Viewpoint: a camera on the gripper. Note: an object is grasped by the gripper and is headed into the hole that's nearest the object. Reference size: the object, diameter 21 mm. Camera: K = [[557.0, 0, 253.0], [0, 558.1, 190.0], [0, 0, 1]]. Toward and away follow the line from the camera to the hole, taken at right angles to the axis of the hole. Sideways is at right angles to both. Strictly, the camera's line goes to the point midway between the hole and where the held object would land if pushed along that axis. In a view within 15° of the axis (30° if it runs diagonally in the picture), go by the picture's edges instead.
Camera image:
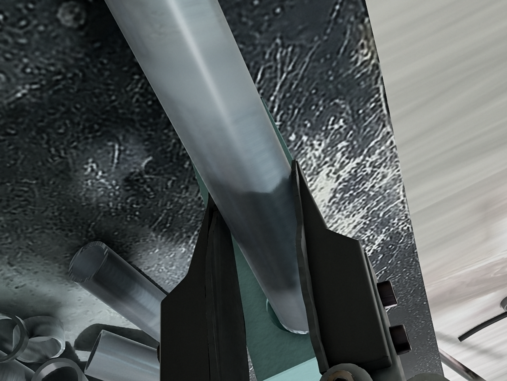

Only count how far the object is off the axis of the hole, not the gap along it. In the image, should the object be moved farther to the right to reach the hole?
No

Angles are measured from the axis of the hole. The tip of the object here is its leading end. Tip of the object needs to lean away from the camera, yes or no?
Yes

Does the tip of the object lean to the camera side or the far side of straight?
It leans to the camera side, by 15°.

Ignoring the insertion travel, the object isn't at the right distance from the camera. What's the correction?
Move it farther from the camera.

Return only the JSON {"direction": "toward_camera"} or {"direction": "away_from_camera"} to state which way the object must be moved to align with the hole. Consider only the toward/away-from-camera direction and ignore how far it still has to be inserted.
{"direction": "away_from_camera"}

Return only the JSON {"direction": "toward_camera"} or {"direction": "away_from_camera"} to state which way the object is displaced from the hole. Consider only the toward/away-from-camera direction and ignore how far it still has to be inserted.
{"direction": "toward_camera"}
